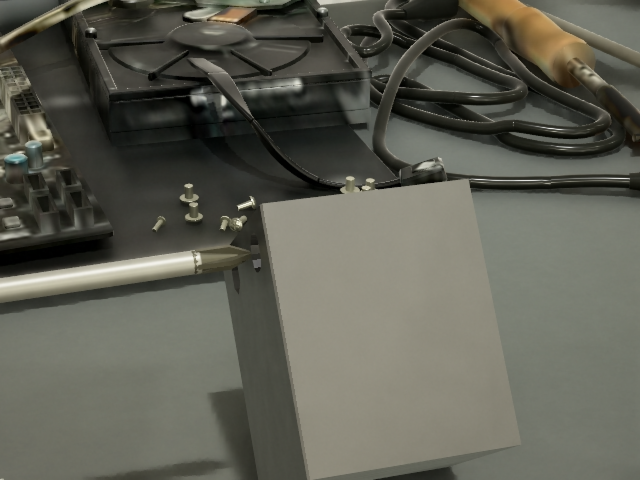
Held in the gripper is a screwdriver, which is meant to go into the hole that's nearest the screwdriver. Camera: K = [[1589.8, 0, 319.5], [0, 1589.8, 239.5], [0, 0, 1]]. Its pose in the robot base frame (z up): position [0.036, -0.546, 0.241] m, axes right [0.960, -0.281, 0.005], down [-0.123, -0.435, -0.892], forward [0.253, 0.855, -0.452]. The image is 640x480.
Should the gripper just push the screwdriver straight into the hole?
Yes. It's lined up and straight, so push it straight in.
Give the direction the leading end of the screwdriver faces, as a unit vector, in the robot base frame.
[1.00, 0.00, 0.02]
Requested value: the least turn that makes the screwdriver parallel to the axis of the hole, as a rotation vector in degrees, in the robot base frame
[0, 1, 0]
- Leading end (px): (250, 254)
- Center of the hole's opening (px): (255, 252)
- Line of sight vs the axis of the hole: 77.7°
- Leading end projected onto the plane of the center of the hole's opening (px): (255, 253)
